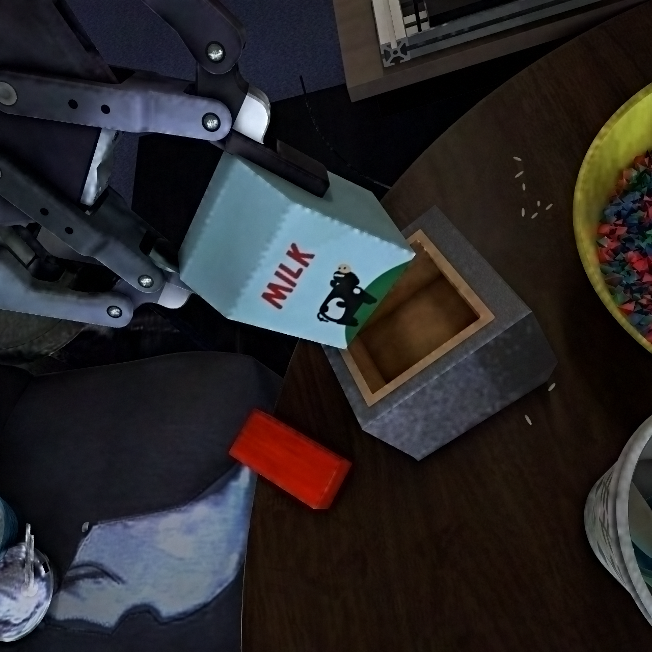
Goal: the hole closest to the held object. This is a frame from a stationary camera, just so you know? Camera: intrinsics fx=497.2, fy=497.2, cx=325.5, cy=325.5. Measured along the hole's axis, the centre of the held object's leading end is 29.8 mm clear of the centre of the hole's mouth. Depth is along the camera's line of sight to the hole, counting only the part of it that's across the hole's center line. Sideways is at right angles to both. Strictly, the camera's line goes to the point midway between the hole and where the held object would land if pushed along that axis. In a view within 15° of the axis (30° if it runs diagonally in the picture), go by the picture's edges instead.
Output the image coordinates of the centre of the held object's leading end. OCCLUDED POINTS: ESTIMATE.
(359, 268)

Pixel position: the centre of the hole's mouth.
(395, 312)

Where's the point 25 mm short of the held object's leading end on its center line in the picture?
(310, 251)

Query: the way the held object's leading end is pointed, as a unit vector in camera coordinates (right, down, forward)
[0.83, 0.23, 0.51]

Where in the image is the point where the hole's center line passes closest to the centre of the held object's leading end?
(365, 282)

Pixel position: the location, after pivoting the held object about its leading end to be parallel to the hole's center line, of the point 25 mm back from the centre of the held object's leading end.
(328, 237)

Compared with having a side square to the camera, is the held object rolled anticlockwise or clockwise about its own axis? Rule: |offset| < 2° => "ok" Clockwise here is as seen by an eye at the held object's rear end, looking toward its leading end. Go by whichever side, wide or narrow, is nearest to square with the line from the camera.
Clockwise

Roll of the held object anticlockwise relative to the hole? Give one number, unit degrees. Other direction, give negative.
-1

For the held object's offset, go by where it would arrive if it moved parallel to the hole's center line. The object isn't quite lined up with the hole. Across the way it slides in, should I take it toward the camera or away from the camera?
toward

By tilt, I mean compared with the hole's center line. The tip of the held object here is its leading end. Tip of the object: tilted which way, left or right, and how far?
21° to the right

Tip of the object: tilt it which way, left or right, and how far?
21° to the left
